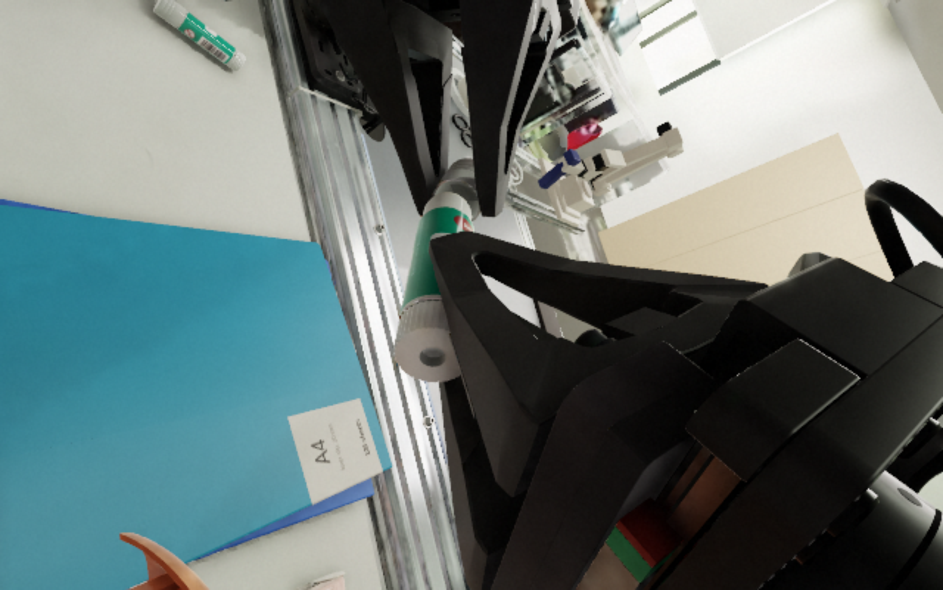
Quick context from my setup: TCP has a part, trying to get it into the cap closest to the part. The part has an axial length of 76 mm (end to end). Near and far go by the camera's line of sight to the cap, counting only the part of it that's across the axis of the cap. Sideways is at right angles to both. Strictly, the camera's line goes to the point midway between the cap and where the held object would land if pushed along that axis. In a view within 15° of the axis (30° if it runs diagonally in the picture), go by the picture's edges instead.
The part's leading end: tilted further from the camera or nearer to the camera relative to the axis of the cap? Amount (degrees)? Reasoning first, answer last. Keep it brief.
Leading end at (448, 210)
50 mm back along its center line: (439, 293)
If it were straight, that would be at (396, 294)
The difference has a component of 19.0 px nearer to the camera
At about 2.53 px/mm, that's 19.0 / 2.53 = 7.5 mm
Its back end leans asin(7.5 / 50) = 9° that way, so its leading end points further from the camera
Final answer: 9° further
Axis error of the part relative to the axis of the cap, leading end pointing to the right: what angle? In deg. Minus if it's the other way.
-12
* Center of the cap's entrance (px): (456, 202)
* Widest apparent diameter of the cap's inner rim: 47 px
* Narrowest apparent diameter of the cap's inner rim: 39 px
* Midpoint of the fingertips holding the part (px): (446, 269)
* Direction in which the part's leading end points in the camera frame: [0.01, -0.60, 0.80]
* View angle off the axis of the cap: 33°
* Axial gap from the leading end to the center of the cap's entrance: 9.9 mm
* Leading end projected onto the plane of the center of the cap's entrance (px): (455, 198)
